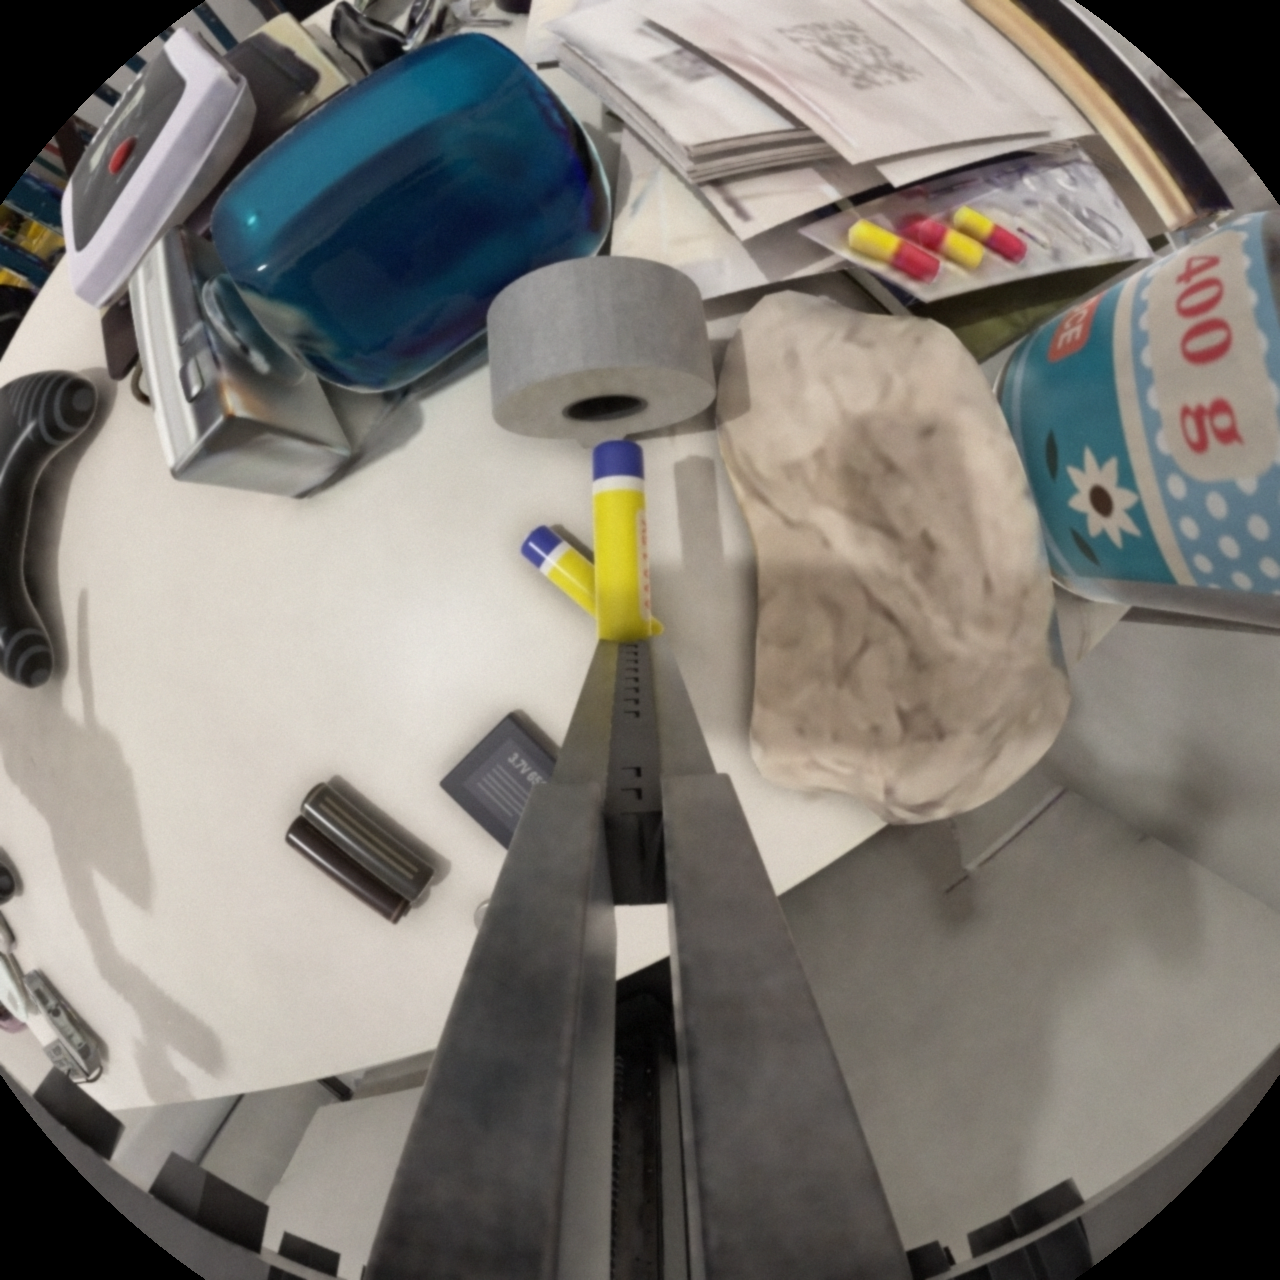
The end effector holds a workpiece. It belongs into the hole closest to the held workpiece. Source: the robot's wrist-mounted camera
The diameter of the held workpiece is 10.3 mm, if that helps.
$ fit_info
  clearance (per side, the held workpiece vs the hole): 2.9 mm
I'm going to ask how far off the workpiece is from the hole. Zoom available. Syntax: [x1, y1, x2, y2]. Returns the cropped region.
[490, 360, 810, 680]
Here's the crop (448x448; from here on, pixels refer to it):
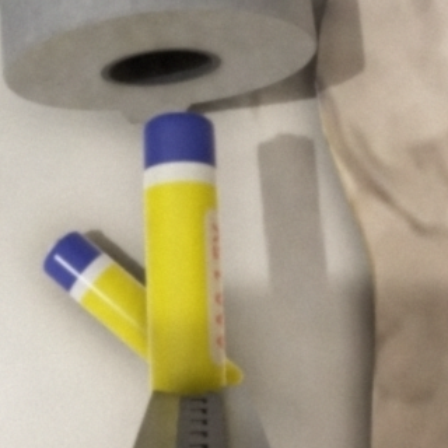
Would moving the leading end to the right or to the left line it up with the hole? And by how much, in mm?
Left, 1.8 mm
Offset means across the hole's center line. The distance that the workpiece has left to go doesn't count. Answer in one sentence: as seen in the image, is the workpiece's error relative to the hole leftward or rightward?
Its error is rightward.
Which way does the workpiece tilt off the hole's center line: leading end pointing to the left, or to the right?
Right
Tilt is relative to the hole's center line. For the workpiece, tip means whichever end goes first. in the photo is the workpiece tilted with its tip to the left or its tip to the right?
right
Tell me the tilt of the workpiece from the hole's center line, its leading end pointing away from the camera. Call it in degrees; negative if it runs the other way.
6.5
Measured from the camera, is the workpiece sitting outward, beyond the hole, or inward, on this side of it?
Inward
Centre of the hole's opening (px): [160, 68]
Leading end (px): [178, 114]
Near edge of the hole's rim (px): [158, 51]
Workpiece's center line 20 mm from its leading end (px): [183, 250]
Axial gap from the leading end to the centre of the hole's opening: 9.0 mm
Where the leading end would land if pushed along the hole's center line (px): [172, 56]
